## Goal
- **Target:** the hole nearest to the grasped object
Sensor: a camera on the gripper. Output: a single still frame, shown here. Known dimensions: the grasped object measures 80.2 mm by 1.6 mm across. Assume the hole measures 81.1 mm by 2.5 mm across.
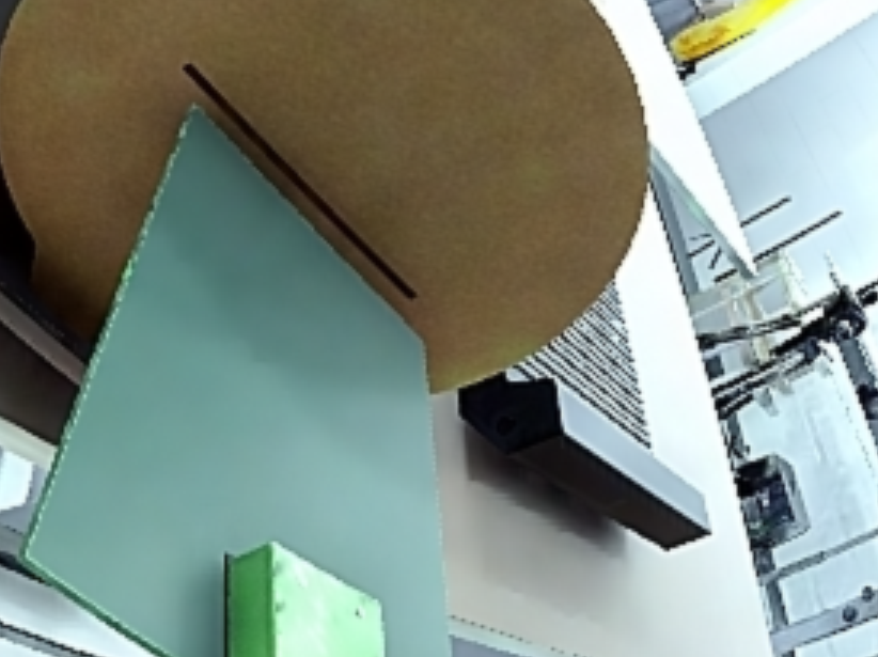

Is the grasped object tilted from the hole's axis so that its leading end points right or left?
Left
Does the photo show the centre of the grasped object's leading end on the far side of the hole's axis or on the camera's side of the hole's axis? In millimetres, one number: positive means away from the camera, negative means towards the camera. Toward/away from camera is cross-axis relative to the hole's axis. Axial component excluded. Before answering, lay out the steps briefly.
Leading end at (313, 233), hole at (307, 191)
Gap along the axis ≈ 8.0 mm
Pushed straight in, it lands at (318, 210)
Its miss has a component of 16.8 px away from the camera
Scale that way ≈ 3.34 px/mm
Offset = 16.8 / 3.34 = 5.0 mm
=> 5.0
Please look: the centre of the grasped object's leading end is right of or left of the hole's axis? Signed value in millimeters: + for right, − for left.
3.5
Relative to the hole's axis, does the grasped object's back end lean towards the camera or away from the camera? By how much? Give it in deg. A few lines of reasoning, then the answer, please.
Leading end at (313, 233)
50 mm back along its center line: (302, 377)
If it were straight, that would be at (275, 407)
The difference has a component of 31.3 px towards the camera
At about 3.36 px/mm, that's 31.3 / 3.36 = 9.3 mm
Its back end leans asin(9.3 / 50) = 11° that way, so its leading end points away from the camera
=> Towards, 11 degrees
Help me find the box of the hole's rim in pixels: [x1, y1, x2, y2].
[181, 62, 417, 299]
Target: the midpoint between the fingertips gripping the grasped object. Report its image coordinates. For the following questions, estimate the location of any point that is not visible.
(274, 589)
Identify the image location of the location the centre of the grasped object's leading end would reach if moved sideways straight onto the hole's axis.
(302, 213)
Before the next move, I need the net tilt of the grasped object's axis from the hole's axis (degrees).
11 degrees
